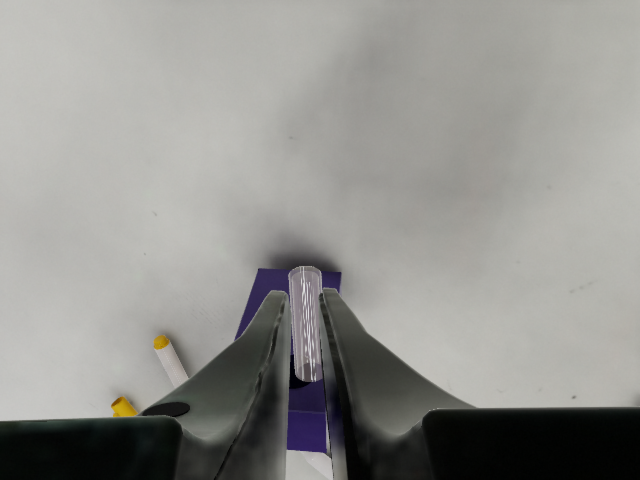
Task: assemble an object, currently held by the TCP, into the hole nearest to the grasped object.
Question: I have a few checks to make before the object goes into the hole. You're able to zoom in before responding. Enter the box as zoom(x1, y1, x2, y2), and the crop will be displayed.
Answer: zoom(240, 250, 410, 420)
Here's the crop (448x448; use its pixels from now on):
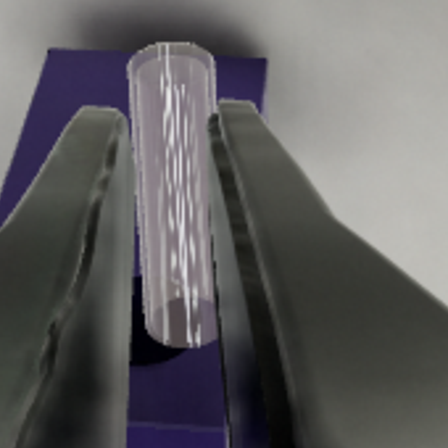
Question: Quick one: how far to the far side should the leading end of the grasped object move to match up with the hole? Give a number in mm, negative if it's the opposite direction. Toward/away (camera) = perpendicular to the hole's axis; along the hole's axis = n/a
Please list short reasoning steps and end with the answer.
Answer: Leading end at (186, 319), hole at (143, 319)
Gap along the axis ≈ 5.4 mm
Pushed straight in, it lands at (188, 350)
Its miss has a component of 34.6 px to the near side
Scale that way ≈ 6.38 px/mm
Offset = 34.6 / 6.38 = 5.4 mm
So: +5.4
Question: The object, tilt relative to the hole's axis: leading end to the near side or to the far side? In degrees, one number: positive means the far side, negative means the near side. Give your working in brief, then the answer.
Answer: If it were straight, the object would be seen about 42° from end-on
It's seen about 50° from end-on
Its tail end leans 50 - 42 = 8° to the far side, so its leading end points to the near side
So: -8
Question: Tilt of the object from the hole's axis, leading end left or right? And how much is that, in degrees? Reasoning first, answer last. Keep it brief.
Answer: Leading end at (186, 319)
30 mm back along its center line: (173, 100)
If it were straight, that would be at (177, 123)
The difference has a component of 2.8 px left
At about 9.36 px/mm, that's 2.8 / 9.36 = 0.3 mm
Its tail end leans asin(0.3 / 30) = 1° that way, so its leading end points right
So: 1° right
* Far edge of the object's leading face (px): (184, 293)
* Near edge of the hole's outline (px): (145, 365)
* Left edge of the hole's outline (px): (85, 323)
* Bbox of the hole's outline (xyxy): [85, 276, 202, 365]
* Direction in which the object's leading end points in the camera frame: [0.04, 0.90, 0.43]
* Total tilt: 8°
